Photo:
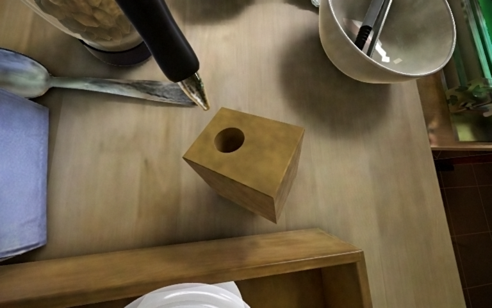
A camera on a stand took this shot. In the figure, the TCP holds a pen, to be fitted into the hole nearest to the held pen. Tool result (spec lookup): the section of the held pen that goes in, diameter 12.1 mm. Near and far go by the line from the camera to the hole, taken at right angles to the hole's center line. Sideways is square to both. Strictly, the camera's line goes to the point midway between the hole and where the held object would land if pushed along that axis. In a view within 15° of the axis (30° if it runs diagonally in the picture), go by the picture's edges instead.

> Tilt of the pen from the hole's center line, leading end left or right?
right
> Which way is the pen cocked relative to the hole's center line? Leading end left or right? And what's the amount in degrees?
6° right
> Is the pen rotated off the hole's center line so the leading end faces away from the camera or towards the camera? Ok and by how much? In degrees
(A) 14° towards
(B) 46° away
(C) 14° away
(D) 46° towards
A
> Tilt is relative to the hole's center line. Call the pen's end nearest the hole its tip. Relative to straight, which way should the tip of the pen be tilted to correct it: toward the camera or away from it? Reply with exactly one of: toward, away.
away
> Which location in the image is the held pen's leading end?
[207, 109]
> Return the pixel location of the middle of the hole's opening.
[229, 139]
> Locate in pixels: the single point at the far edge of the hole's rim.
[224, 129]
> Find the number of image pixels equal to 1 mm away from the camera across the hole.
1.5
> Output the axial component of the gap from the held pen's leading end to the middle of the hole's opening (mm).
20.7
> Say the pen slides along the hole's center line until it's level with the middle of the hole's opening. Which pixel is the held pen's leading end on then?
[222, 140]
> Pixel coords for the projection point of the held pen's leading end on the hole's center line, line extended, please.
[215, 107]
